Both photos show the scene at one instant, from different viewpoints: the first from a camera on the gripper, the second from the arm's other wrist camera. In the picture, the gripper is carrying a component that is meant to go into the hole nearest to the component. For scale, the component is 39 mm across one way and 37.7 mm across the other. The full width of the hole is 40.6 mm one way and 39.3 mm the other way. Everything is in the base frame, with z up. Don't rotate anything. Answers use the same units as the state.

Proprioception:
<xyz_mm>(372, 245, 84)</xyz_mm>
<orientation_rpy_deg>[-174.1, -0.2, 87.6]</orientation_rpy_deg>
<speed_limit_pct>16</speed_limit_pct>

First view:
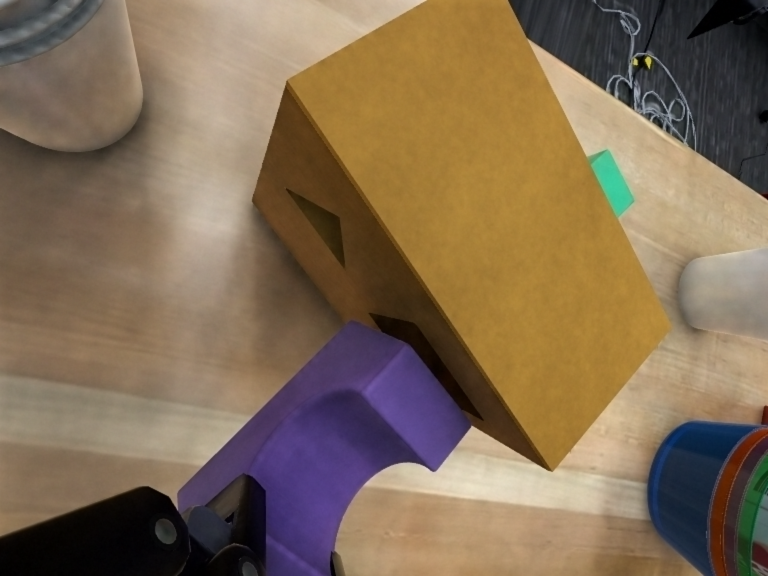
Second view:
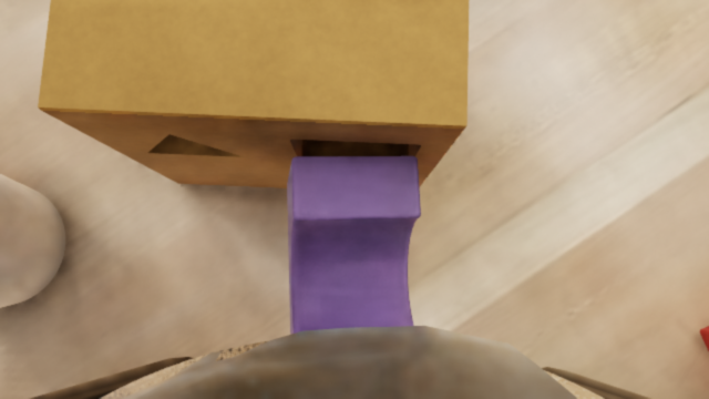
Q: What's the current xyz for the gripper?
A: (372, 245, 84)

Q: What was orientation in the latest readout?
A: [-174.1, -0.2, 87.6]
